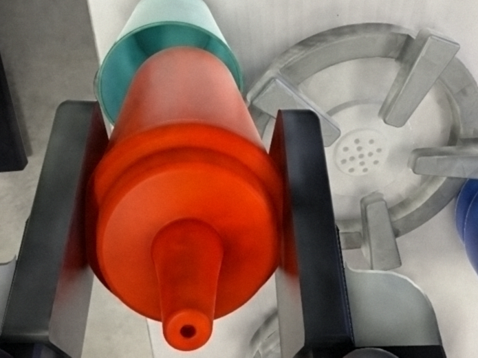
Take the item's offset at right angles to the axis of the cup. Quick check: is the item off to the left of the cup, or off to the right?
It's off to the right.
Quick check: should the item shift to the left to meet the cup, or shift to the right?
It should shift to the left.
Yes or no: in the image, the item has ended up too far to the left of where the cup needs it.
No
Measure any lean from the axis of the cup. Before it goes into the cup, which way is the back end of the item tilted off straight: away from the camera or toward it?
The back end is tilted 12° toward the camera.
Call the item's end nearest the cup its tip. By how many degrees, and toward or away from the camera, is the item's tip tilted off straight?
12 degrees, away from the camera.
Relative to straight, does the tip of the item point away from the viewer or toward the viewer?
away
